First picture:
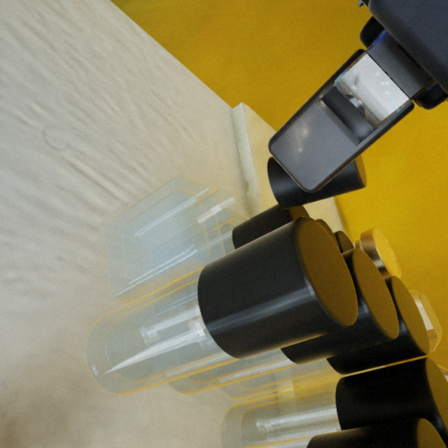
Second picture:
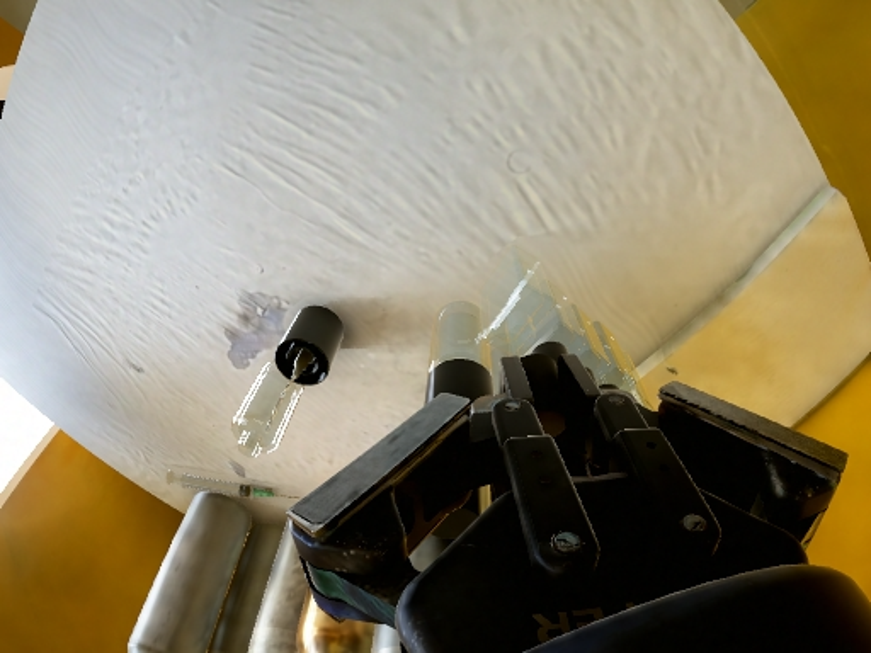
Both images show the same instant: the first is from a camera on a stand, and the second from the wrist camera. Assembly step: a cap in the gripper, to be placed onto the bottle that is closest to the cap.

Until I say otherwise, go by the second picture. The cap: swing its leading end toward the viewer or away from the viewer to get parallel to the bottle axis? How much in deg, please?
Away, 12 degrees

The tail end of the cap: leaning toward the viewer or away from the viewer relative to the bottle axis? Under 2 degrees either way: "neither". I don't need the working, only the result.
Away

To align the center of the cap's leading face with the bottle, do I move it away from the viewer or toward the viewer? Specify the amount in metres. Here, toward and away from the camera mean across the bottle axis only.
Toward, 0.0037 m
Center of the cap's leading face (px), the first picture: [279, 183]
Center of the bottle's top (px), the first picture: [227, 202]
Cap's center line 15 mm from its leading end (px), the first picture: [320, 170]
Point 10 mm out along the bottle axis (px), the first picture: [248, 190]
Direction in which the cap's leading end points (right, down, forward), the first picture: [-0.85, 0.24, 0.47]
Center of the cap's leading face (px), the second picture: [533, 370]
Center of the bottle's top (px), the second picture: [521, 336]
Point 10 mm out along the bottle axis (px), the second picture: [523, 349]
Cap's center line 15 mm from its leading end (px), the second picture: [538, 399]
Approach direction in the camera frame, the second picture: [0.05, -0.52, 0.85]
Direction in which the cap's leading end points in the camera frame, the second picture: [0.01, -0.68, 0.73]
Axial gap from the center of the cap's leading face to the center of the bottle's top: 0.0203 m
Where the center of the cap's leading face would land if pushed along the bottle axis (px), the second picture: [527, 342]
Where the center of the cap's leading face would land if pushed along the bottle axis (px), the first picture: [235, 208]

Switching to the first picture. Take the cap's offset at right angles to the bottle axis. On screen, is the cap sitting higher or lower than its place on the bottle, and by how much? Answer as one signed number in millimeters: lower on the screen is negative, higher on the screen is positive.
-3.1 mm
